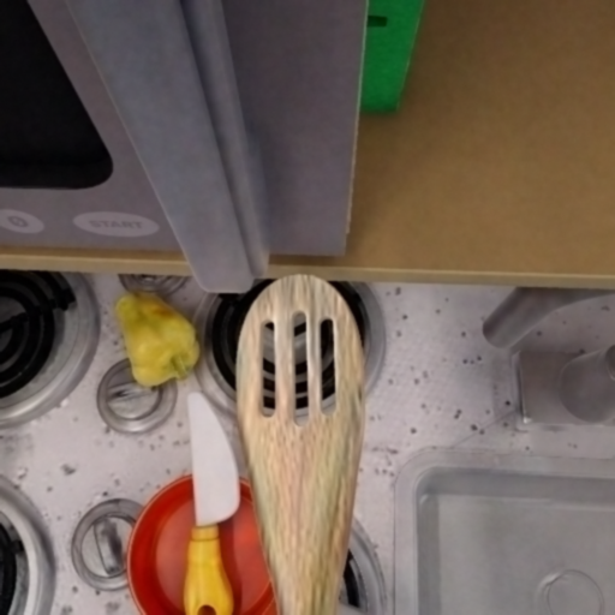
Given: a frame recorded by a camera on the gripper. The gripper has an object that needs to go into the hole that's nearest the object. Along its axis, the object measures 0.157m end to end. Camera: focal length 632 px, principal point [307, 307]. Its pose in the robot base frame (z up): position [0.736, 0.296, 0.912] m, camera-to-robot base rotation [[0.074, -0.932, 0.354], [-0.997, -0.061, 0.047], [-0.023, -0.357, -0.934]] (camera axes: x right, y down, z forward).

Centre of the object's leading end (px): [296, 274]
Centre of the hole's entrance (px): [329, 20]
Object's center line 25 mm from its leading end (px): [298, 371]
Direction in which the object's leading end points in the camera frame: [-0.03, -0.96, 0.29]
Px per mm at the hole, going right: 3.5
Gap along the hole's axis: 75 mm
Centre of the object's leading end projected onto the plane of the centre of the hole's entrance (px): [291, 43]
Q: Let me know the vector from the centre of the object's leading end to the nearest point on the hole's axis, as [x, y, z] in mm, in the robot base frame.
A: [1.1, -11.2, 8.0]
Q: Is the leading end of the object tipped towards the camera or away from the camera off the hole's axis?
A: Towards
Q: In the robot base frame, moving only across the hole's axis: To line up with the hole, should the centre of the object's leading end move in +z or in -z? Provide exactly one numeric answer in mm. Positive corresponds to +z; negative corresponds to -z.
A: 8
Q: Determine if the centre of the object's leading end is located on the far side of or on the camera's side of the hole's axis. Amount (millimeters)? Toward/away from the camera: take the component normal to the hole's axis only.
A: 8 mm to the far side
